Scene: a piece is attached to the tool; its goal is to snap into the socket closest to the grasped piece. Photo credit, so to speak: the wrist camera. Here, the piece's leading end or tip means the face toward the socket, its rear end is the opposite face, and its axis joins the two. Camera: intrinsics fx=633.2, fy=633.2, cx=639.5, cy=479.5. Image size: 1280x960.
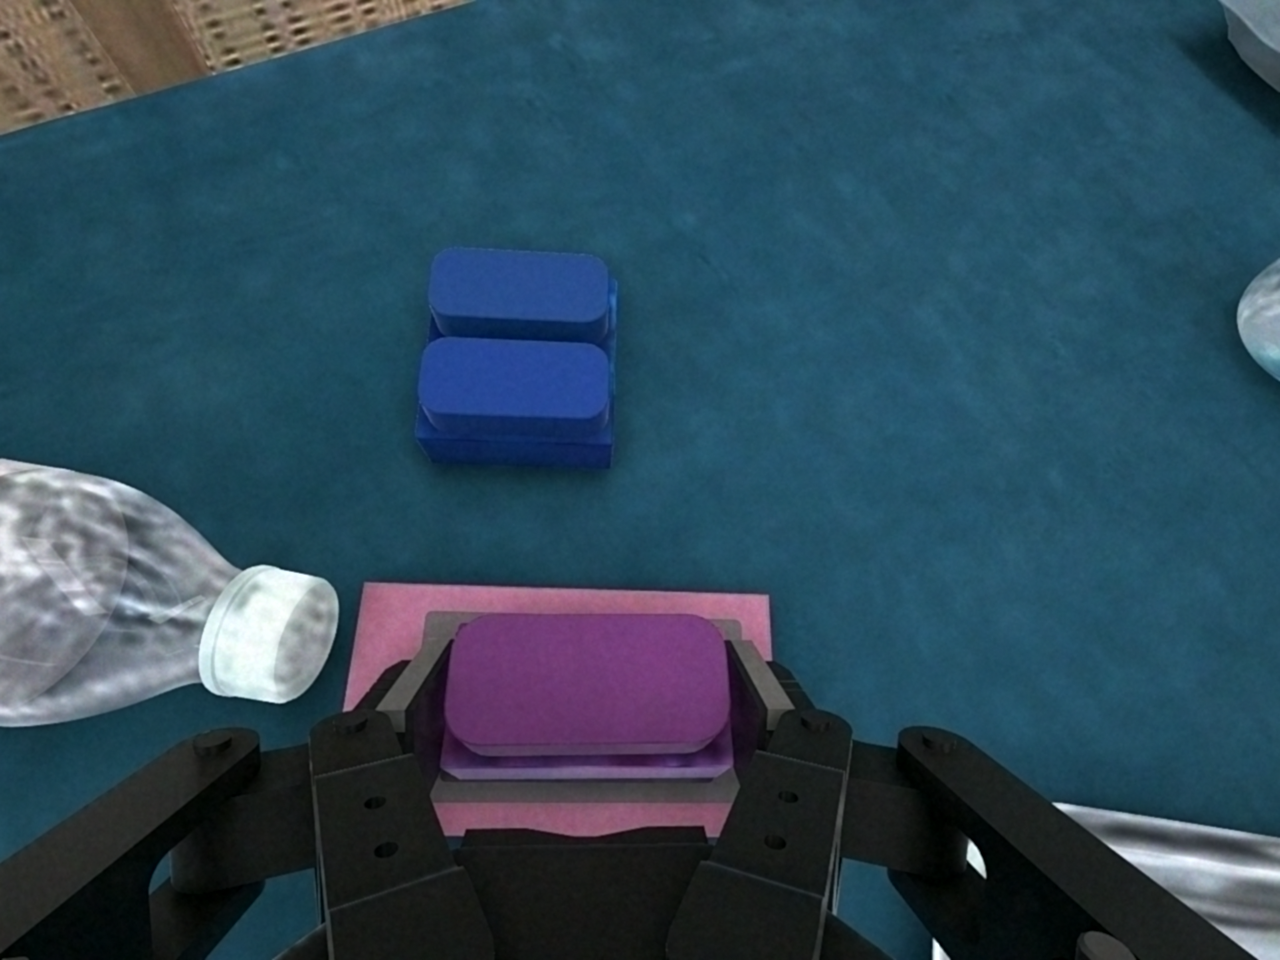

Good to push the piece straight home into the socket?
Not yet. Tilt the piece's rear end 11° toward the bottom of the picture, pivoting on its leading end. Move the piece 3 mm to the left. Then push it straight in.
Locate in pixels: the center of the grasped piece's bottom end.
(591, 711)
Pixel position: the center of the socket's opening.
(582, 705)
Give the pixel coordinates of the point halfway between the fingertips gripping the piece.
(591, 681)
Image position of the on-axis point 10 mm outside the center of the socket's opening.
(581, 705)
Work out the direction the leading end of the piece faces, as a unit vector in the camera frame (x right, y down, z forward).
[-0.07, 0.51, 0.86]
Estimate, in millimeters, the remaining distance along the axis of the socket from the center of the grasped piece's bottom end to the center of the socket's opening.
Can't tell exactly from nearly end-on: roughly 0 to 19 mm. A side view would help.
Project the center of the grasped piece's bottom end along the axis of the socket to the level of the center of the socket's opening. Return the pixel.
(591, 711)
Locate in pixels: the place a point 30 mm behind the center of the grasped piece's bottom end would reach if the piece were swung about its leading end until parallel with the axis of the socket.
(592, 712)
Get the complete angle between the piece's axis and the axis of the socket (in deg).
11°
